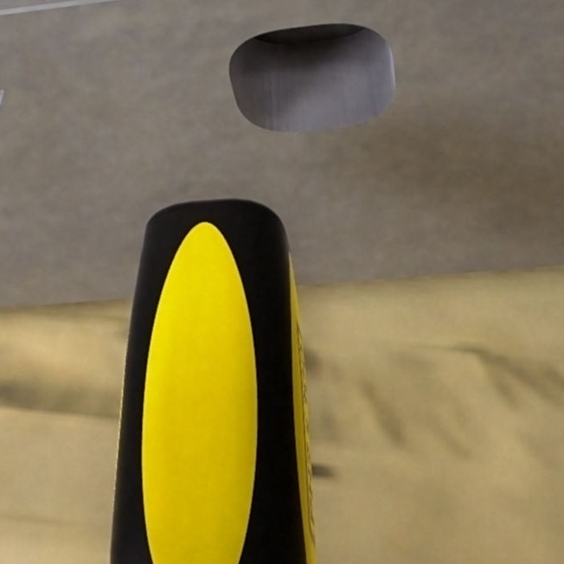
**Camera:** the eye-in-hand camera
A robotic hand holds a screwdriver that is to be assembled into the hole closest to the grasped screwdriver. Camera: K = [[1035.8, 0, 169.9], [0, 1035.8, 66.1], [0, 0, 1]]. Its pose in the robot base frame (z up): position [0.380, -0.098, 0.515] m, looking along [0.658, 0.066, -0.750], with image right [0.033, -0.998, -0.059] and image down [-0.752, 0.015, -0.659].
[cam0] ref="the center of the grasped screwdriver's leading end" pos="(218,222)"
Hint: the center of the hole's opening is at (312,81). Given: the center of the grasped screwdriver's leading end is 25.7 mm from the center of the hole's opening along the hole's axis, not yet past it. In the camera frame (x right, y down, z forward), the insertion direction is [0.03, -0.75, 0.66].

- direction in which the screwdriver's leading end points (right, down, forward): [0.04, -0.79, 0.61]
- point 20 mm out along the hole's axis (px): (319,175)
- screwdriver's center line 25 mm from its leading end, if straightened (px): (217,366)
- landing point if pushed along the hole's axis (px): (218,100)
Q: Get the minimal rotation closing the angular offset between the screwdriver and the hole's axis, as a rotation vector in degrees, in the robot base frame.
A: [0, 4, 0]
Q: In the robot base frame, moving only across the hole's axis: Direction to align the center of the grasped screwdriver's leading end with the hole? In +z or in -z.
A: +z
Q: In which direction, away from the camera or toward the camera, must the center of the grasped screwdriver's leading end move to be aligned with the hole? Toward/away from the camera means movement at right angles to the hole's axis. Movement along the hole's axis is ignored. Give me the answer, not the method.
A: toward
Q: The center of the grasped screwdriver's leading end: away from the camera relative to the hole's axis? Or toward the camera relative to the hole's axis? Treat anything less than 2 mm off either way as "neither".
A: away
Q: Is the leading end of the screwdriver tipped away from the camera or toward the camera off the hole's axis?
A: toward
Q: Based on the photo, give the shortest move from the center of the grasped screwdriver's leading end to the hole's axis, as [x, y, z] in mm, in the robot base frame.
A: [0.0, -16.5, 5.0]
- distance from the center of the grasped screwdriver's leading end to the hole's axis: 17.3 mm
